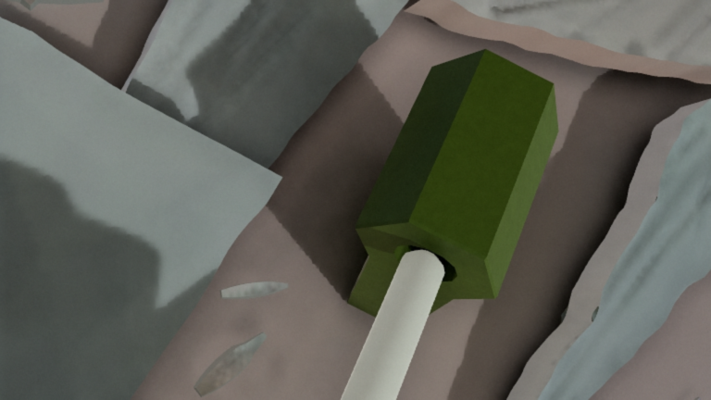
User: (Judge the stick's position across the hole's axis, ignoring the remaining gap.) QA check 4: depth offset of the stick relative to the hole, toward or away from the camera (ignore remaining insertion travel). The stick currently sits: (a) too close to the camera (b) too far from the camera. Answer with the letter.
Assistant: a

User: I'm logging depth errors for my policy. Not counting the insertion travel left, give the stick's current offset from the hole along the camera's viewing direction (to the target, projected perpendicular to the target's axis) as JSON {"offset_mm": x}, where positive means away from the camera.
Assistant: {"offset_mm": -3.5}

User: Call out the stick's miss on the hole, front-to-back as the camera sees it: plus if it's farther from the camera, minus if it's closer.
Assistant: -3.5 mm

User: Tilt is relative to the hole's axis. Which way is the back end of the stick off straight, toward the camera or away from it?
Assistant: Toward the camera, by 10°.

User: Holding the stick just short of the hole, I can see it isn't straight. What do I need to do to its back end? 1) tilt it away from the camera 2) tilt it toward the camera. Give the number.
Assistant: 1

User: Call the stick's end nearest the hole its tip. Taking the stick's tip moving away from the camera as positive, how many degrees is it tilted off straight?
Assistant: 10°
